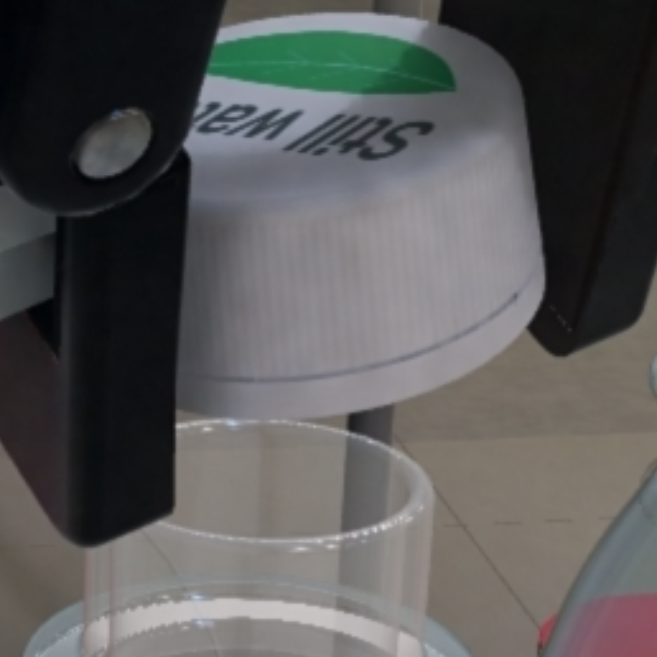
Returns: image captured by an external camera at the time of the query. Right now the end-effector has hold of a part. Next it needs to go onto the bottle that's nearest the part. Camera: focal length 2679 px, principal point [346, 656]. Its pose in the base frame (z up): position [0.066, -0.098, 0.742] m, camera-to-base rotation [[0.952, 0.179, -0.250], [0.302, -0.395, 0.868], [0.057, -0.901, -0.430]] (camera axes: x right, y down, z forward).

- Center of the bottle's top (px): [260, 476]
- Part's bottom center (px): [314, 301]
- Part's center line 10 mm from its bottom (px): [297, 173]
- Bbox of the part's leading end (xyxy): [87, 196, 545, 422]
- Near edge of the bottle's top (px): [255, 546]
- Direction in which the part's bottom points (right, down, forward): [0.11, 0.81, 0.58]
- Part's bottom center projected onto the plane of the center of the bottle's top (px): [305, 472]
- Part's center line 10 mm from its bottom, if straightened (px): [321, 163]
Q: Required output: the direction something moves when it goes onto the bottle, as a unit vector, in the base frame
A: [0.00, 0.00, -1.00]
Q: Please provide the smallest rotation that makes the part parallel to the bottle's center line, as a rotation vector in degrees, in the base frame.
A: [-13, 6, 0]
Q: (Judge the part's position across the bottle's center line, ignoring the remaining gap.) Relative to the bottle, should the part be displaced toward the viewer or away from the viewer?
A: Toward the viewer
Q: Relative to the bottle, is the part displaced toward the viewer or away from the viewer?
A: Away from the viewer
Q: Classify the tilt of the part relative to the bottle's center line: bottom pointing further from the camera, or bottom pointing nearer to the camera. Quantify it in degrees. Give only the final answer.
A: 10° further
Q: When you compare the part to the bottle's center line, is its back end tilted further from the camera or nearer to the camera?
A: Nearer
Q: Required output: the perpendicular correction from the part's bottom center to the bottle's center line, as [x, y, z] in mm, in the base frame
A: [-2.7, -2.2, 0.0]
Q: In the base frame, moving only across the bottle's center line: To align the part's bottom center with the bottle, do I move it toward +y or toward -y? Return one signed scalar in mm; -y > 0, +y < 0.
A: +2.2
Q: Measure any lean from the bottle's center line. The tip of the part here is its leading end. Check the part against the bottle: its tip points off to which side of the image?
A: Right
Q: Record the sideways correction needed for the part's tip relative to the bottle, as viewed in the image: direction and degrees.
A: Left, 10°
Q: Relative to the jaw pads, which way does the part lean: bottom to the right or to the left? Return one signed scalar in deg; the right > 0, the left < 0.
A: -1
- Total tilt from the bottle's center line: 14°
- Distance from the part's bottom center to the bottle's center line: 3.5 mm
